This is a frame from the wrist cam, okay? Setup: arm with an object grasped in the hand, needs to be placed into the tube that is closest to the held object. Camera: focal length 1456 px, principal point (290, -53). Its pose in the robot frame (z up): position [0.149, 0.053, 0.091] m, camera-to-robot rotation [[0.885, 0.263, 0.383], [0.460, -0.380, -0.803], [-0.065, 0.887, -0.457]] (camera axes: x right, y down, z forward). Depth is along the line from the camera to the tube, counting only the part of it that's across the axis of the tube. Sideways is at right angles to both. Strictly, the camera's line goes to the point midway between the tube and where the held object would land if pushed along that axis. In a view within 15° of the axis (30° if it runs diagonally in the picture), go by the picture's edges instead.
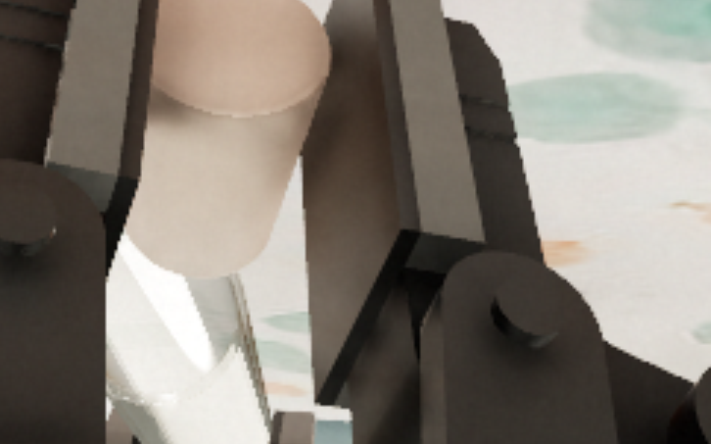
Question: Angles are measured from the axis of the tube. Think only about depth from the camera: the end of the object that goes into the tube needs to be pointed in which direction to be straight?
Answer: Away from the camera
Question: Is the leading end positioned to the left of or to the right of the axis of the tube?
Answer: Right
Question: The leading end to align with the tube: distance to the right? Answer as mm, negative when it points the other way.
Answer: -7.3
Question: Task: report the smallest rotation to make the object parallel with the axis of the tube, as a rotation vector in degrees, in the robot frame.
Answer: [19, 11, 9]
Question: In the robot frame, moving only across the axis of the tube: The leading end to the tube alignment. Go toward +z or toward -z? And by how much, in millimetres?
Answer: +z, 7.8 mm
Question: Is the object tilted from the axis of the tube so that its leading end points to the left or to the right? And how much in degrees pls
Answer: Left, 17.6°
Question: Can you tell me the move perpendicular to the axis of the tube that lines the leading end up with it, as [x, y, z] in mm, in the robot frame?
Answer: [-3.9, -2.1, 7.8]
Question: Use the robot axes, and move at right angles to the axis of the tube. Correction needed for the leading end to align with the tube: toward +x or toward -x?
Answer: -x
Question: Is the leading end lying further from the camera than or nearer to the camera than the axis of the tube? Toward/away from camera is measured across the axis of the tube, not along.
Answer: Further
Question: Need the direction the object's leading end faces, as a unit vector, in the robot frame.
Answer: [0.30, -0.88, 0.37]
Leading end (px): (197, 218)
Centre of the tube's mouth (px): (157, 311)
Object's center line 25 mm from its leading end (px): (228, 53)
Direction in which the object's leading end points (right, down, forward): [-0.16, 0.74, 0.65]
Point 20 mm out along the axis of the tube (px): (135, 262)
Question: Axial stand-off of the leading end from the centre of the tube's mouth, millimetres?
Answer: Unclear when looking along the axis: probably 0 to 15 mm. A look from the side would help.
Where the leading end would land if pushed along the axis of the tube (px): (204, 243)
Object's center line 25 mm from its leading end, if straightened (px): (174, 137)
